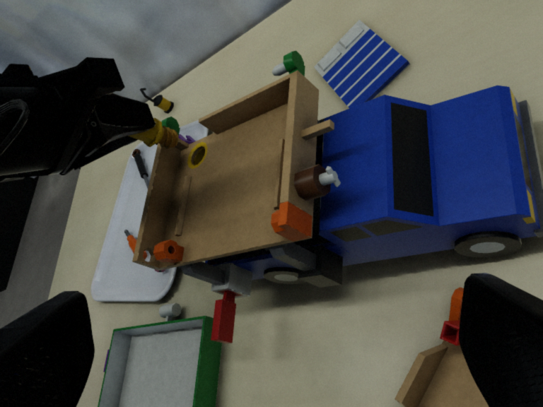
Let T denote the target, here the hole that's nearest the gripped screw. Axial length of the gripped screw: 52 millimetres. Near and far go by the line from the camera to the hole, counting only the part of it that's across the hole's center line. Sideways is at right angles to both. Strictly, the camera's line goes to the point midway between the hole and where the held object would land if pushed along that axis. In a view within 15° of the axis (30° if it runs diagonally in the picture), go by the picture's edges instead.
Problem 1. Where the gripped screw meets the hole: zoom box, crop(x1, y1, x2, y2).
crop(120, 100, 220, 200)
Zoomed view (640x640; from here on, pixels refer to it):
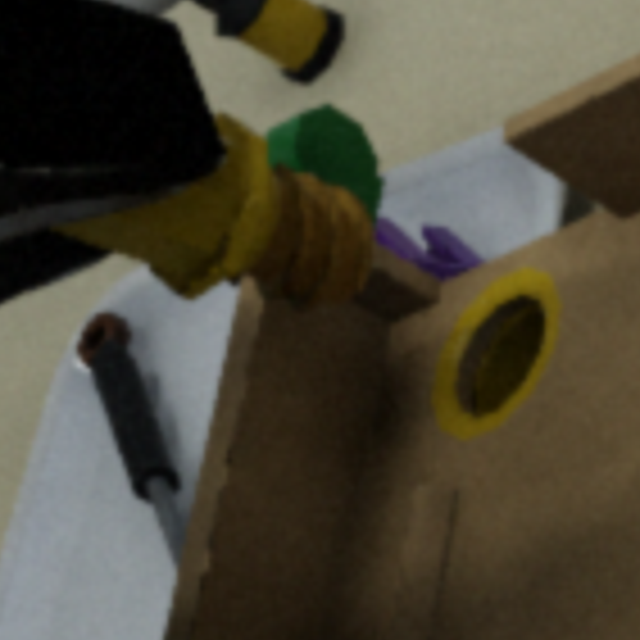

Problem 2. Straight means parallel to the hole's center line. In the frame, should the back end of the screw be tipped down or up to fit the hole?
up

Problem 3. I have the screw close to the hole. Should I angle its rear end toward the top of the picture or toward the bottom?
Top

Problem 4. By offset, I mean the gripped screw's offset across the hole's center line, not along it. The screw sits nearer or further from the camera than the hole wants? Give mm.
Further, 3.2 mm.

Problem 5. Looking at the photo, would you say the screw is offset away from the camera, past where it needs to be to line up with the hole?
Yes
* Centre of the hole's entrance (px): (495, 353)
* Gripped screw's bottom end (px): (345, 258)
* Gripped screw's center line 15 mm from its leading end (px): (255, 224)
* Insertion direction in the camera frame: [0.64, 0.37, 0.67]
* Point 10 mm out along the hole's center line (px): (442, 322)
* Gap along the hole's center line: 26.5 mm
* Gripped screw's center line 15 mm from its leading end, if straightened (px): (259, 208)
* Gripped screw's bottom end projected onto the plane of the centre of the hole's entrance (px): (488, 342)
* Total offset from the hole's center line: 3.3 mm
